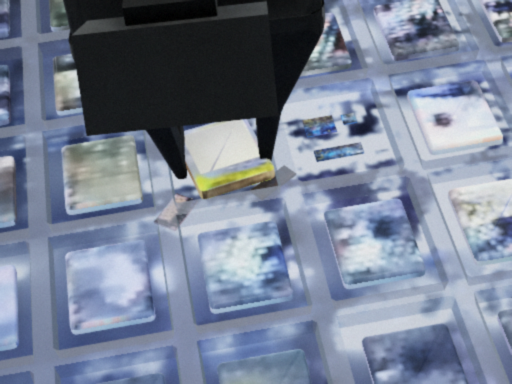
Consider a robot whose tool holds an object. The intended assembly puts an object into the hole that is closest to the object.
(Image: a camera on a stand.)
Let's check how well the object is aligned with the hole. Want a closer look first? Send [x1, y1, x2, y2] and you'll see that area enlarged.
[100, 40, 350, 290]
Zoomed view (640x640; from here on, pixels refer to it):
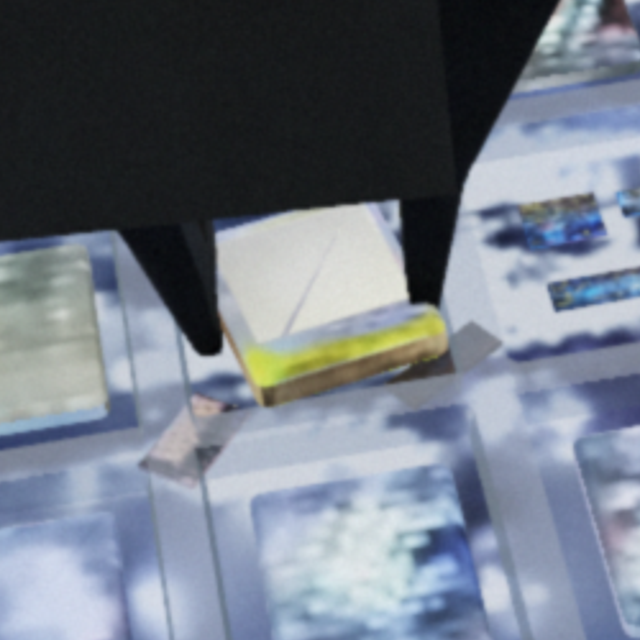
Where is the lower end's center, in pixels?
[318, 310]
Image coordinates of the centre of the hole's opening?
[301, 275]
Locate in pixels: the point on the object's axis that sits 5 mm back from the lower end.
[313, 282]
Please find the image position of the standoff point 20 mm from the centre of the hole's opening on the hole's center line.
[287, 165]
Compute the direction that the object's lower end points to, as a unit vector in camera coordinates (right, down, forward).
[0.09, 0.73, 0.68]
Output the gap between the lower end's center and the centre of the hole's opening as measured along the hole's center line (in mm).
1.5
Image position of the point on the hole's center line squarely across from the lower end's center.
[300, 267]
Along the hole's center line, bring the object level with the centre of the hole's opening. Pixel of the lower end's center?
[318, 318]
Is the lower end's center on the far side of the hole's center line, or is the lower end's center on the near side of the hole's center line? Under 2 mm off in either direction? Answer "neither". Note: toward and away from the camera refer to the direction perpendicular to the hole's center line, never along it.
Near side
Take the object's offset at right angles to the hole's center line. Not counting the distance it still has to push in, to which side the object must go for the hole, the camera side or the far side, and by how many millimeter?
To the far side, 8.8 mm.
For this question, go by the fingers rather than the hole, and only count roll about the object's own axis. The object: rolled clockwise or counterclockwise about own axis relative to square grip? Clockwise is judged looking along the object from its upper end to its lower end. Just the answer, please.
Counterclockwise
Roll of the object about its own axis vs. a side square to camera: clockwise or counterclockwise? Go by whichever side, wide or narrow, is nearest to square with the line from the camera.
Counterclockwise
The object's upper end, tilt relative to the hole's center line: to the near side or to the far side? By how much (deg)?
3° to the far side
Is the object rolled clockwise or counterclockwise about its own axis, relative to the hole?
Counterclockwise
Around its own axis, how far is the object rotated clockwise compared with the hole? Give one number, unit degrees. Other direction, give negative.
-11
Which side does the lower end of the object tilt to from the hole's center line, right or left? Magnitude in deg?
1° right
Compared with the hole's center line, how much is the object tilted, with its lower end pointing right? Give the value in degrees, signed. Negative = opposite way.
1
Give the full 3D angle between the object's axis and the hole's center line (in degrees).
4
